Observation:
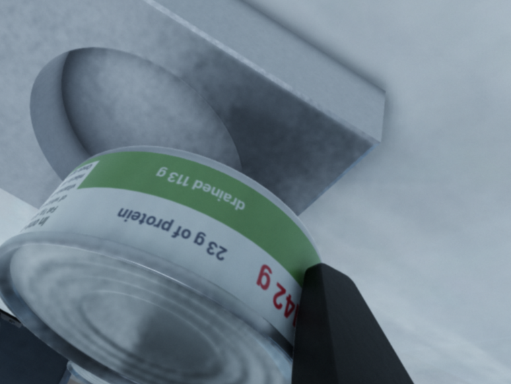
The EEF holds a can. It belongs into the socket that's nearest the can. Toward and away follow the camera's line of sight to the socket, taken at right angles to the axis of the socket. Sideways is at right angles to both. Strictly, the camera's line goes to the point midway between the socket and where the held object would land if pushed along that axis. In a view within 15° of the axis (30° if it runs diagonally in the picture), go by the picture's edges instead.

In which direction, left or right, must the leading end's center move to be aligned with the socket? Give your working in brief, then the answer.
Leading end at (188, 251), socket at (132, 162)
Gap along the axis ≈ 29.8 mm
Pushed straight in, it lands at (218, 188)
Its miss has a component of 87.0 px right
Scale that way ≈ 2.74 px/mm
Offset = 87.0 / 2.74 = 31.8 mm
Answer: Left

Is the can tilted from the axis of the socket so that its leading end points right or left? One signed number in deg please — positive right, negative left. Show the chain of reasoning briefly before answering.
Leading end at (188, 251)
30 mm back along its center line: (148, 336)
If it were straight, that would be at (147, 336)
The difference has a component of 0.1 px right
At about 3.74 px/mm, that's 0.1 / 3.74 = 0.0 mm
Its rear end leans asin(0.0 / 30) = 0° that way
Answer: 0
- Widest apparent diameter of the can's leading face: 267 px
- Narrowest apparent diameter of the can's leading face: 154 px
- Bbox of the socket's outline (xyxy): [30, 47, 242, 239]
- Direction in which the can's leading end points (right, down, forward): [0.35, -0.71, 0.61]
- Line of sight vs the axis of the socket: 49°
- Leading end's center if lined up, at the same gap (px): (91, 218)
